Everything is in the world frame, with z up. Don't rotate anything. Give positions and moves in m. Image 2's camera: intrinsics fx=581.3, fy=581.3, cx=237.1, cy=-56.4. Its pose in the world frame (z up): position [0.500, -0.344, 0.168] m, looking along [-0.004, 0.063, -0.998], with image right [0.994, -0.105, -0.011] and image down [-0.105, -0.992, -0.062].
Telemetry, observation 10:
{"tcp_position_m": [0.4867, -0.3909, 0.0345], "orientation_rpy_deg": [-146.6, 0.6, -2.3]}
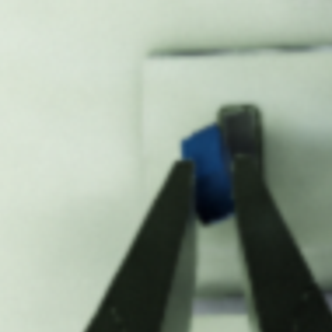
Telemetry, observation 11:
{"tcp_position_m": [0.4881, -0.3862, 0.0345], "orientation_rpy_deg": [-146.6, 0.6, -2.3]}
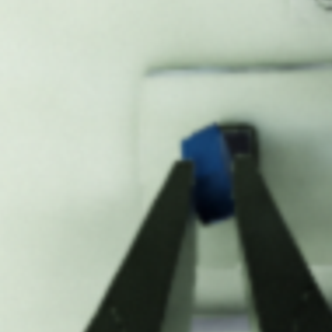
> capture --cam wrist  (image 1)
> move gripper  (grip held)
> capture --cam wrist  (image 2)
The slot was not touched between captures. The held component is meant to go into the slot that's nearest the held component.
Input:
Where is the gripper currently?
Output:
[0.4881, -0.3862, 0.0345]

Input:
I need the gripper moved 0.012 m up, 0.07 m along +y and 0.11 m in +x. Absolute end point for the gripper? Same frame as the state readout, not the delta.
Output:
[0.5981, -0.3162, 0.0465]

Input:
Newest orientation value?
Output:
[-146.6, 0.6, -2.3]
